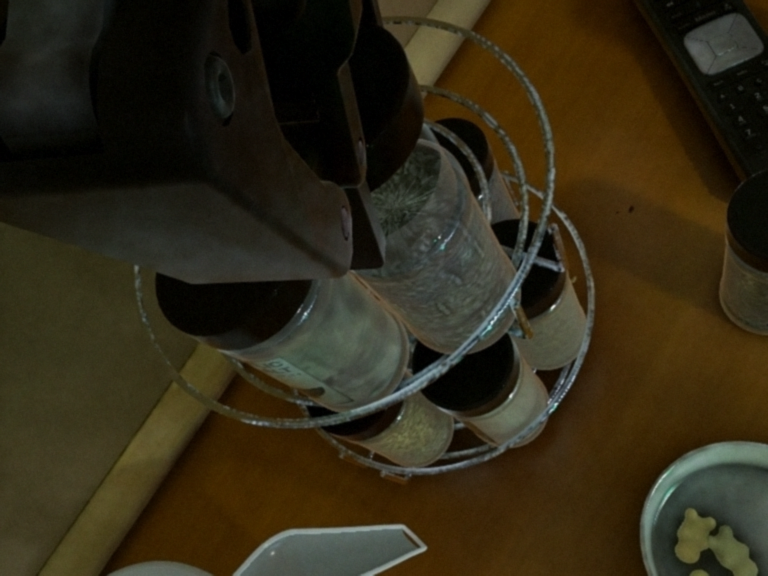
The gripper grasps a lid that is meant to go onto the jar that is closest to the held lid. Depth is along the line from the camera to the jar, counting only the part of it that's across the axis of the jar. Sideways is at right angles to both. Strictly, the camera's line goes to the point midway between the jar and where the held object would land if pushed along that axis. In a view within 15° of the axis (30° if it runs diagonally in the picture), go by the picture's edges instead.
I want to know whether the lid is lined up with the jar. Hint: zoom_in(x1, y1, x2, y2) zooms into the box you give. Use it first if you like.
zoom_in(150, 0, 560, 410)
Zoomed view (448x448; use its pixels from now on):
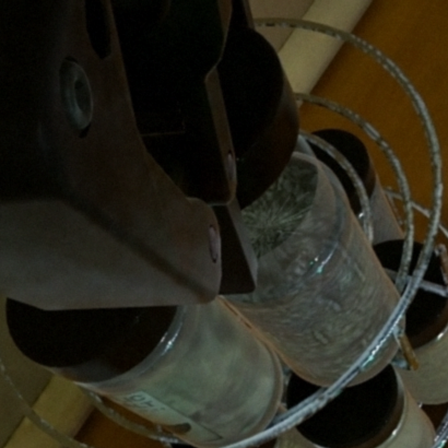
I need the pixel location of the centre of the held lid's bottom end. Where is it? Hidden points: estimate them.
(199, 141)
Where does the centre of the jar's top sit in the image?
(261, 221)
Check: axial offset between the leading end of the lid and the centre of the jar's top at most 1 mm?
No
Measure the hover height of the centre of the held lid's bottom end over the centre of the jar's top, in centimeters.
3.62 cm
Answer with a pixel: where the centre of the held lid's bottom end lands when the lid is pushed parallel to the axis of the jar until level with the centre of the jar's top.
(262, 224)
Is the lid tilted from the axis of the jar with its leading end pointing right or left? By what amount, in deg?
Left, 5 degrees
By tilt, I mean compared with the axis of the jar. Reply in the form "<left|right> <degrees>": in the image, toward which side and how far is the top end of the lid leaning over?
right 5
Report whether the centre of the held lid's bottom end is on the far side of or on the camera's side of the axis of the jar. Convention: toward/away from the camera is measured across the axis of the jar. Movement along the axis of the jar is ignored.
Camera's side
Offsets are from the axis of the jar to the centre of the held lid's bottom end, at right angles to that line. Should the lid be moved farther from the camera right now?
Yes
